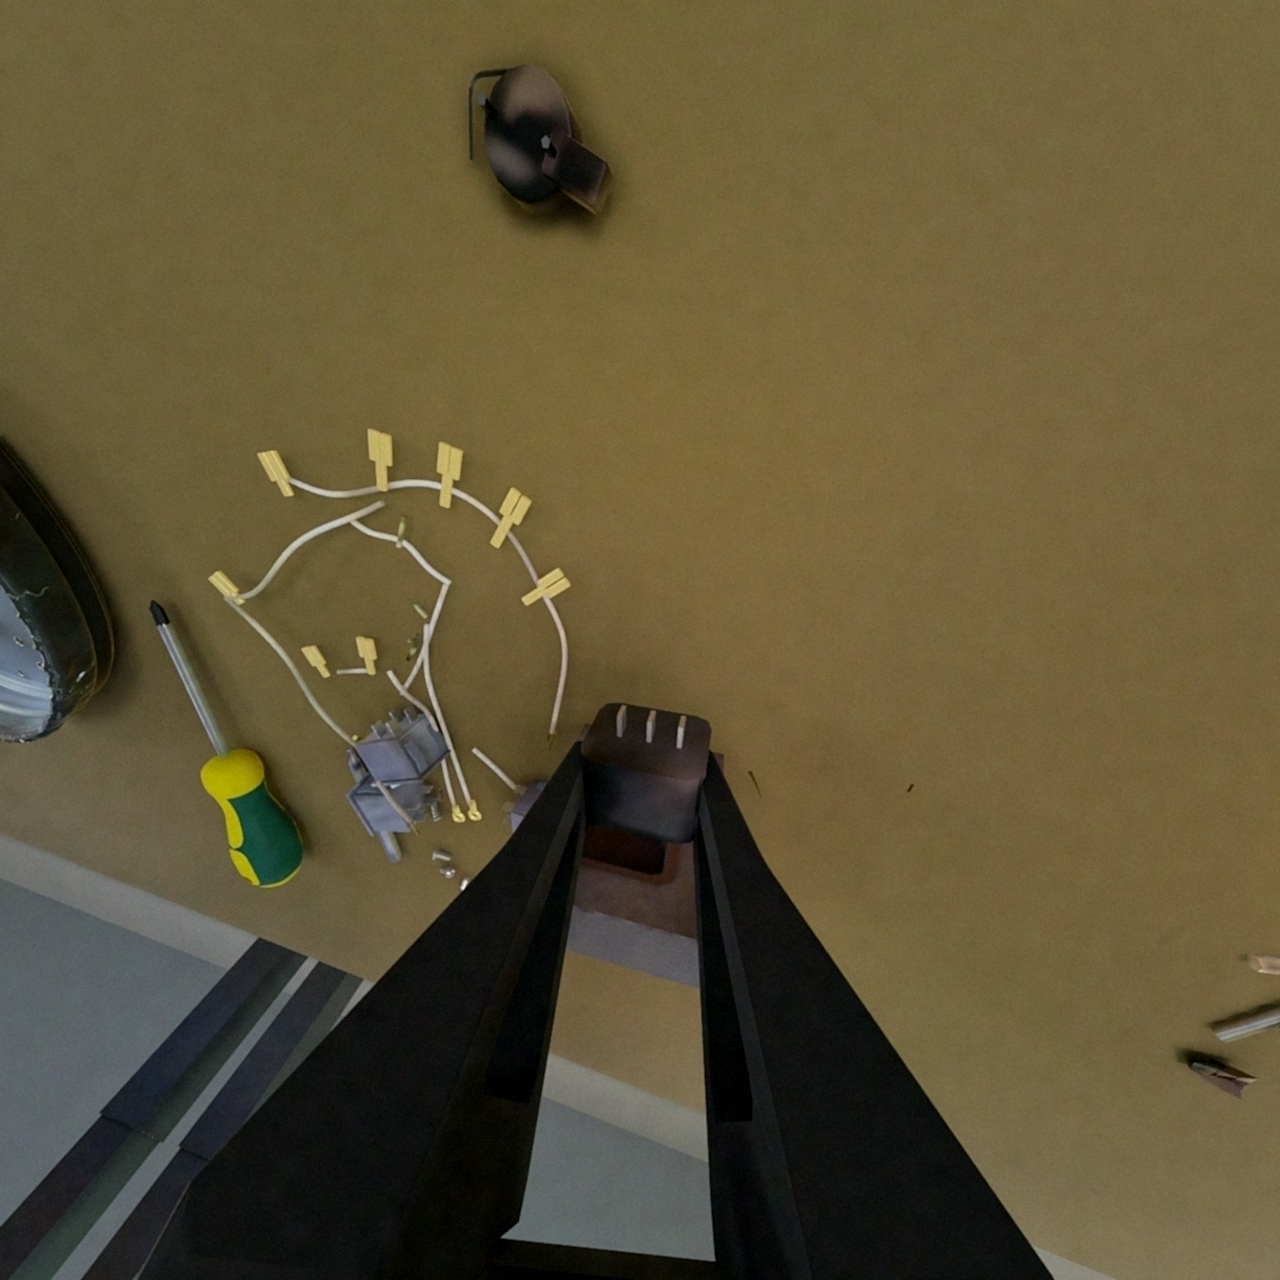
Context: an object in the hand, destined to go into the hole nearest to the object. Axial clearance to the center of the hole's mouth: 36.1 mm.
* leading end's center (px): (645, 798)
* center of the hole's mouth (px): (623, 831)
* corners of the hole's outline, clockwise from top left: (589, 792), (673, 813), (664, 878), (567, 852)
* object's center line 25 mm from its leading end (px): (648, 724)
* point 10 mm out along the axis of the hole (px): (626, 812)
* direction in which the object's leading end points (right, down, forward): [-0.02, 0.87, 0.50]
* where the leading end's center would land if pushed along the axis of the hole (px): (631, 878)
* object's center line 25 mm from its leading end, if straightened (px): (659, 725)
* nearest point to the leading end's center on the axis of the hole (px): (635, 754)
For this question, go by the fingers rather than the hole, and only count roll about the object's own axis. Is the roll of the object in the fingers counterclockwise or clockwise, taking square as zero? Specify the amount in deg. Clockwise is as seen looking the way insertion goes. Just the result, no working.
clockwise, 11 degrees
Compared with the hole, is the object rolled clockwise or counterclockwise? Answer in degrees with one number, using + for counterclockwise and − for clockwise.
-3
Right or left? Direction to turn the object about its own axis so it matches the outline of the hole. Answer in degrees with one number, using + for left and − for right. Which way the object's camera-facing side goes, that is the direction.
-3
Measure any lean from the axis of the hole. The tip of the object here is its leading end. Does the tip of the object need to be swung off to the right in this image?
No.
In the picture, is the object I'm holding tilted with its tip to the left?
No
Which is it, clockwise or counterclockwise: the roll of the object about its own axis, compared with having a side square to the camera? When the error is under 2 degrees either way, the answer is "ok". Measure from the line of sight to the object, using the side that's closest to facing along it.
clockwise
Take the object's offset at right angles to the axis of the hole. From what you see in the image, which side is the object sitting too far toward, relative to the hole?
The right
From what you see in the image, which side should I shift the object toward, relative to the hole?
The left
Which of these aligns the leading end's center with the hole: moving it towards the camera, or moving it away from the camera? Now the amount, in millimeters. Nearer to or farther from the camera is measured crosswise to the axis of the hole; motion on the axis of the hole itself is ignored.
away, 14.7 mm
